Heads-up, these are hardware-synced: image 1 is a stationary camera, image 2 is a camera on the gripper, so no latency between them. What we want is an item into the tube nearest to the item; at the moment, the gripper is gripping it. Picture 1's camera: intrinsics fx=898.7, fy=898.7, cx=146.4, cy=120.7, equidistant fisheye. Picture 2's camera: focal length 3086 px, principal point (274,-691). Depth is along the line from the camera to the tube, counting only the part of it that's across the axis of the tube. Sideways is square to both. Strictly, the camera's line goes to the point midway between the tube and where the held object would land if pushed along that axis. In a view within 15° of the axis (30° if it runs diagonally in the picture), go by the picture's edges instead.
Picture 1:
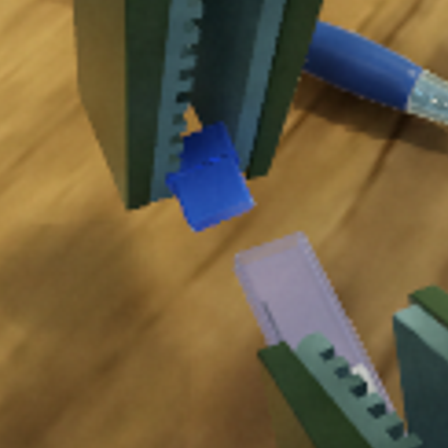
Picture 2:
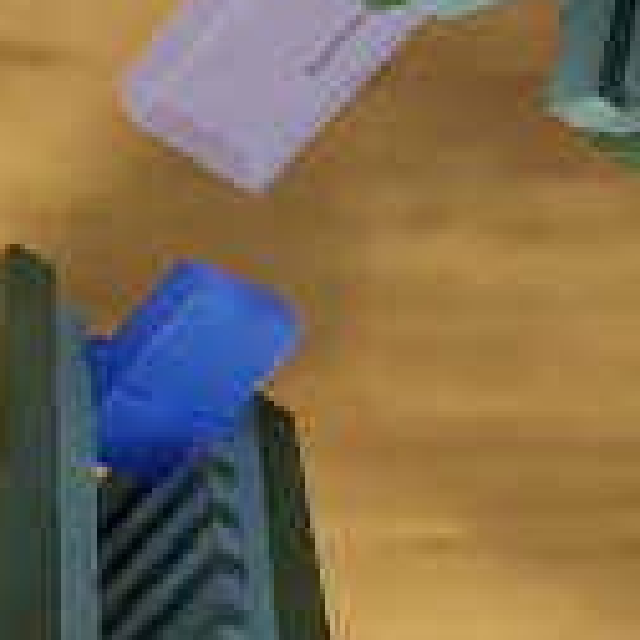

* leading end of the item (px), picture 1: (222,216)
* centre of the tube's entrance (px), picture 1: (268,250)
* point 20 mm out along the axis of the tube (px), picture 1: (216,146)
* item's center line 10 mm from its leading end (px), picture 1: (196,157)
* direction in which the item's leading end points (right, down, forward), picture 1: [0.32, 0.78, -0.53]
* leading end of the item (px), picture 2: (243,292)
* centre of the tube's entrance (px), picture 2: (188,134)
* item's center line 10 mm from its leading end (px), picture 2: (139,415)
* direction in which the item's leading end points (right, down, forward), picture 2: [0.62, -0.77, -0.11]
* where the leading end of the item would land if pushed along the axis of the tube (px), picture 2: (278,254)
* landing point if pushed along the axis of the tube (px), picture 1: (231,235)
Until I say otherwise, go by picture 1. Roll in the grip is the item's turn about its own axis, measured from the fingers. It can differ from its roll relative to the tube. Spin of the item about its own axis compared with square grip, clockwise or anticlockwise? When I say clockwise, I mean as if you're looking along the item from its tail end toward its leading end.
clockwise
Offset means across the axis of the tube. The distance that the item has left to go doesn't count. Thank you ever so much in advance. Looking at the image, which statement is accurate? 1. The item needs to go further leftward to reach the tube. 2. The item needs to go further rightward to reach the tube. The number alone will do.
2
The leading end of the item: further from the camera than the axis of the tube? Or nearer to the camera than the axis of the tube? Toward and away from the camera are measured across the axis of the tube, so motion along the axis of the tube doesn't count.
nearer
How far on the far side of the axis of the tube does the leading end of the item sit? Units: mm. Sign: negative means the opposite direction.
-8.5
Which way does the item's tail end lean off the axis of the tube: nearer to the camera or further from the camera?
nearer
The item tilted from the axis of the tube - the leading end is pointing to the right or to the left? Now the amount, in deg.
left, 2°
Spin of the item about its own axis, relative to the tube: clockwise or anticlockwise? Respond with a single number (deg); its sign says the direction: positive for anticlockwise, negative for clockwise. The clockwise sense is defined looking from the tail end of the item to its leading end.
-13
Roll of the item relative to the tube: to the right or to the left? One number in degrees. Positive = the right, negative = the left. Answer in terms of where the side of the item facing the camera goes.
-13
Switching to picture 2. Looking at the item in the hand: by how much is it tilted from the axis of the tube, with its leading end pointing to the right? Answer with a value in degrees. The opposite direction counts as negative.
-3
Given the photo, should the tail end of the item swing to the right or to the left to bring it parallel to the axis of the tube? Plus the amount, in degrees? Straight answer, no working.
left, 3°
